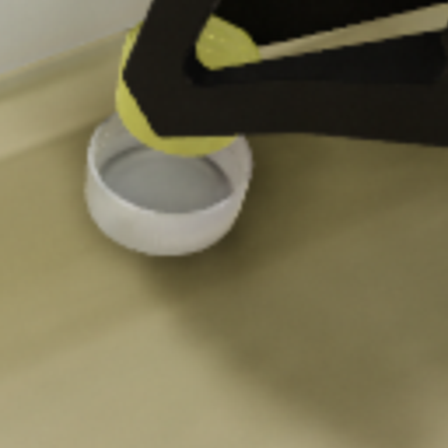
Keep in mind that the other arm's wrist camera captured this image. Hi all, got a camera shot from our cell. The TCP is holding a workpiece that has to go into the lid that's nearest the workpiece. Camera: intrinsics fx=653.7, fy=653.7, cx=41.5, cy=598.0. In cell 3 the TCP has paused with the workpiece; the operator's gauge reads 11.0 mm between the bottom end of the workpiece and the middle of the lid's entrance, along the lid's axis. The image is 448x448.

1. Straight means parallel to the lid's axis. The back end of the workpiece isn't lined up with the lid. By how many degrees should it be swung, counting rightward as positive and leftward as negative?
-3.5°
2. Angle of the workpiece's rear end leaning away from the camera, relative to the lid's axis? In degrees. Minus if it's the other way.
-1.3
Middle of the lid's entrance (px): (170, 155)
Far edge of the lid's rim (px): (180, 102)
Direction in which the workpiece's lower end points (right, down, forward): [-0.06, 0.30, 0.95]
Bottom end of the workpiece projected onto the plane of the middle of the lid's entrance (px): (171, 156)
